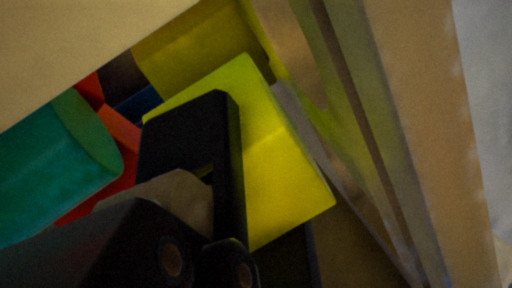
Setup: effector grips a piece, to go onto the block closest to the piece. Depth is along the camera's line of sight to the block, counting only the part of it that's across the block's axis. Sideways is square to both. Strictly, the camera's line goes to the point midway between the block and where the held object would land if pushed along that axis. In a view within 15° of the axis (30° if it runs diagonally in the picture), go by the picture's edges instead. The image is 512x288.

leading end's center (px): (223, 121)
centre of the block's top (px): (212, 74)
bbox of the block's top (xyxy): [135, 0, 279, 138]
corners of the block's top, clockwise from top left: (135, 65), (236, 0), (279, 82), (192, 138)
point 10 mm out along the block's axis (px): (225, 93)
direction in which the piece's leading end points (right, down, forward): [-0.27, -0.64, 0.72]
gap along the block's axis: 11.9 mm
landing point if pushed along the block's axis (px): (208, 97)
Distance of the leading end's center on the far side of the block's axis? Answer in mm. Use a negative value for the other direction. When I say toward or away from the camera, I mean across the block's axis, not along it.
+5.6
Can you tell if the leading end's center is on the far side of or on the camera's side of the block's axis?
far side
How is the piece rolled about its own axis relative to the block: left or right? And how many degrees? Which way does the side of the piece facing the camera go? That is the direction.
left, 3.6°
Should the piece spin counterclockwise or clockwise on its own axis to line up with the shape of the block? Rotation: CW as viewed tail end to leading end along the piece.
clockwise
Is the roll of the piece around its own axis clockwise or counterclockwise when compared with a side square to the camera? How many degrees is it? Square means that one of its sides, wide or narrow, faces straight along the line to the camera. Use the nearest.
counterclockwise, 14.1°
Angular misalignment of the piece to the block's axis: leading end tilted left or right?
right
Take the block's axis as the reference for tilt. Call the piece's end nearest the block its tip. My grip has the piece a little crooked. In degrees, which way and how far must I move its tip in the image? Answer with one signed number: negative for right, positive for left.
6.5°
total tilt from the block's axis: 6.6°
